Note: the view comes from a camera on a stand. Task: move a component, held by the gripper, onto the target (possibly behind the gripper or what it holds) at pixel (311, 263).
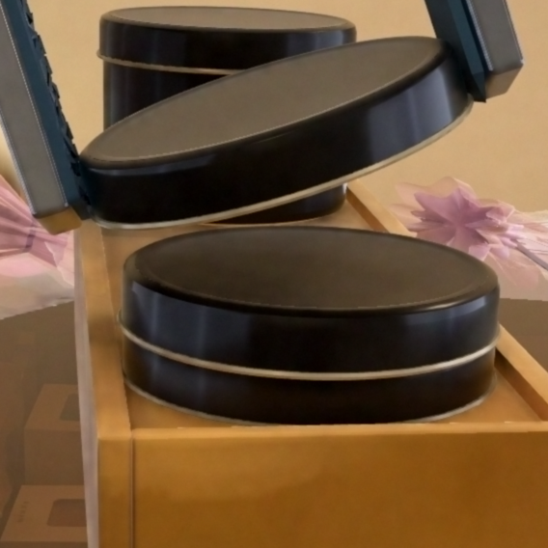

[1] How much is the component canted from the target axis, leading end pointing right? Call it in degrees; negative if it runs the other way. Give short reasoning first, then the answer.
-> Leading end at (280, 155)
10 mm back along its center line: (263, 98)
If it were straight, that would be at (282, 95)
The difference has a component of 18.8 px left
At about 5.99 px/mm, that's 18.8 / 5.99 = 3.1 mm
Its top leans asin(3.1 / 10) = 18° that way, so its leading end points right
Answer: 18
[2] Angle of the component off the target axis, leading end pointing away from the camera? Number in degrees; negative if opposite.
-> 3
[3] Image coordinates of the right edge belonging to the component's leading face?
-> (473, 99)
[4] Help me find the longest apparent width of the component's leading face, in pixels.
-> 401
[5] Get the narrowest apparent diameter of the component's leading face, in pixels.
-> 85
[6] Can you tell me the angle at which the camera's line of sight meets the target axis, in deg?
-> 77
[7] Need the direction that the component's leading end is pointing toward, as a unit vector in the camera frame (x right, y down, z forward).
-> [0.28, 0.89, 0.37]
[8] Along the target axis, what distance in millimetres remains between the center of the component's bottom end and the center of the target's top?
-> 18.8 mm
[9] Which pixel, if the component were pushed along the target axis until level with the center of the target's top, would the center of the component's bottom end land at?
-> (277, 263)
